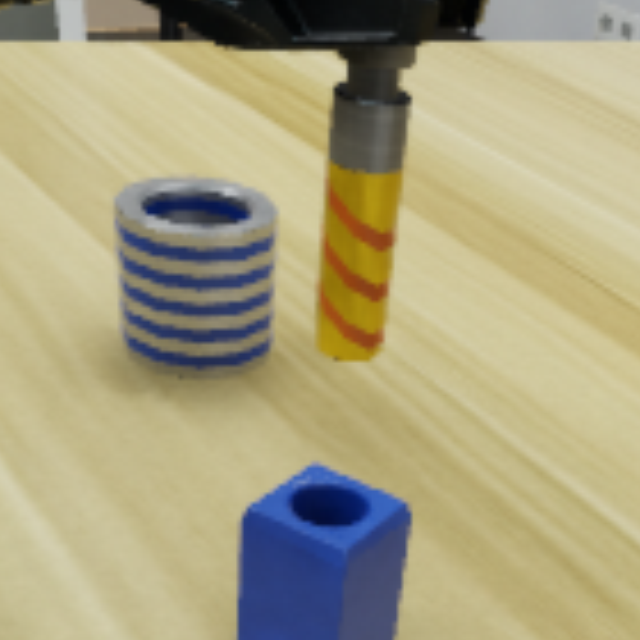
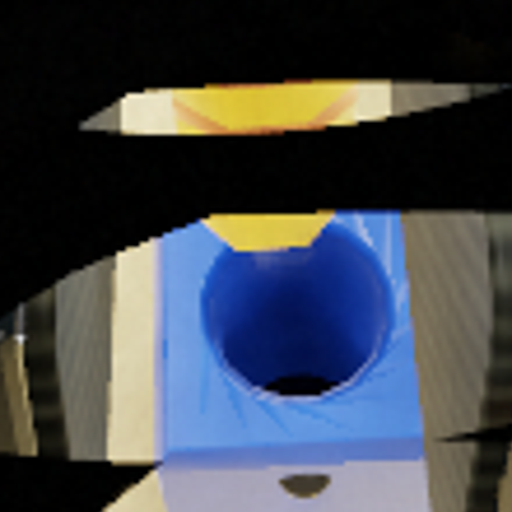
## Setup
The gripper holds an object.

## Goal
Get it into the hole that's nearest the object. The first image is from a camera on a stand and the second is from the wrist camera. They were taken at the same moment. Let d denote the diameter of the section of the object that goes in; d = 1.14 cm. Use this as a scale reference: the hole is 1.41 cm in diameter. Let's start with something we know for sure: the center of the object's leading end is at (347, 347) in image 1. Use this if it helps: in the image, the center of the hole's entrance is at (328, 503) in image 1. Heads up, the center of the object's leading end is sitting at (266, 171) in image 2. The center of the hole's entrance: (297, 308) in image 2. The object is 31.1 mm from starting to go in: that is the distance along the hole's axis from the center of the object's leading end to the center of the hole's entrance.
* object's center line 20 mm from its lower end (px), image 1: (358, 232)
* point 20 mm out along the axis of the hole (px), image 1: (336, 408)
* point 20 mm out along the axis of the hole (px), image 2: (295, 224)
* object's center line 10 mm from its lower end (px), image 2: (264, 114)
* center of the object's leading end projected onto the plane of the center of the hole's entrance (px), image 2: (274, 309)
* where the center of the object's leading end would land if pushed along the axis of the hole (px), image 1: (334, 499)
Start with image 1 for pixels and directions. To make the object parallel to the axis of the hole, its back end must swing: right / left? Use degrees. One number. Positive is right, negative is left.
0
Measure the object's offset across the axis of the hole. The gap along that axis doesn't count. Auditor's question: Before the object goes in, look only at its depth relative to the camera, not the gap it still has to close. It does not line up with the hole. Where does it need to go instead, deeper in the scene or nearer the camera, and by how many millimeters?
Nearer the camera, 2 mm
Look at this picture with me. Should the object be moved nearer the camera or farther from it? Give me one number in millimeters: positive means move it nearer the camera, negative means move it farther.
+2 mm
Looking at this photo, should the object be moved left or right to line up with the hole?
It should be moved left.
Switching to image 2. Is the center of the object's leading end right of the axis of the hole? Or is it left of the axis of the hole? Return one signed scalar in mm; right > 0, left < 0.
-2
